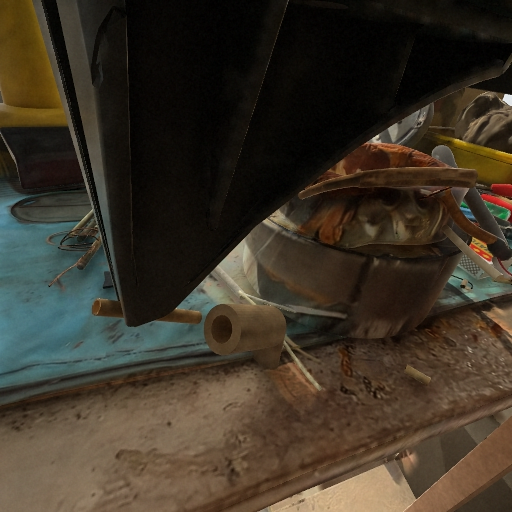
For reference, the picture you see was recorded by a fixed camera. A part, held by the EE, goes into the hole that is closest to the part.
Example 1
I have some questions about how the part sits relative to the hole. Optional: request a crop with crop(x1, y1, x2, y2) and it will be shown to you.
crop(160, 260, 260, 360)
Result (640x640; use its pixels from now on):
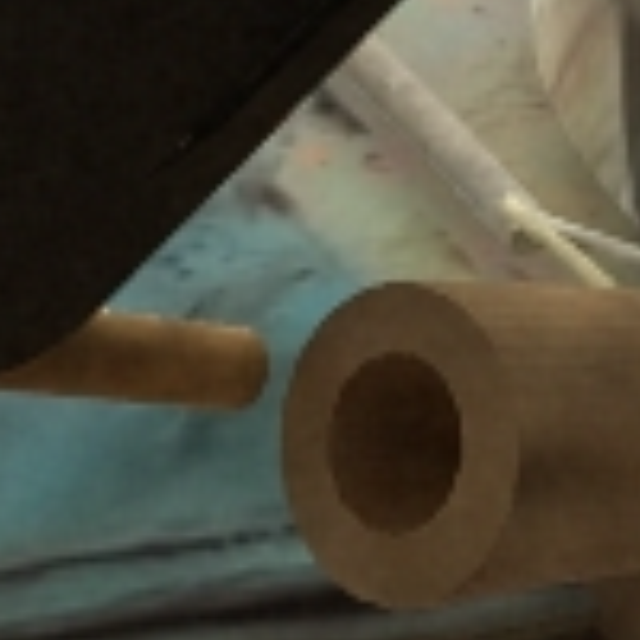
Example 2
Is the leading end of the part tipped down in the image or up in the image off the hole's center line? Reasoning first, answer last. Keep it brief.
Leading end at (240, 369)
10 mm back along its center line: (97, 354)
If it were straight, that would be at (98, 371)
The difference has a component of 17.6 px up in the image
At about 19.74 px/mm, that's 17.6 / 19.74 = 0.9 mm
Its tail end leans asin(0.9 / 10) = 5° that way, so its leading end points down in the image
So: Down
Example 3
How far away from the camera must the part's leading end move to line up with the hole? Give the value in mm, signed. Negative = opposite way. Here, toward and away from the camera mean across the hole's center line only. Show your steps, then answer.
Leading end at (240, 369), hole at (393, 442)
Gap along the axis ≈ 1.6 mm
Pushed straight in, it lands at (261, 369)
Its miss has a component of 131.8 px farther from the camera
Scale that way ≈ 13.4 px/mm
Offset = 131.8 / 13.4 = 9.8 mm
So: -9.8
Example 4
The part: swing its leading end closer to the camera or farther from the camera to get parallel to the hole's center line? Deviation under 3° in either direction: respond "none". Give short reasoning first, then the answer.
If it were straight, the part would be seen about 46° from end-on
It's seen about 47° from end-on
Its tail end leans 47 - 46 = 1° farther from the camera, so its leading end points closer to the camera
So: none
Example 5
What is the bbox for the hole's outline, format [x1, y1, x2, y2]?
[328, 352, 462, 533]
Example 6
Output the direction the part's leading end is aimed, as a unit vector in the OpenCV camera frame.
[0.58, 0.24, 0.77]
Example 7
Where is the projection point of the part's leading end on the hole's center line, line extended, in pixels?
(372, 443)
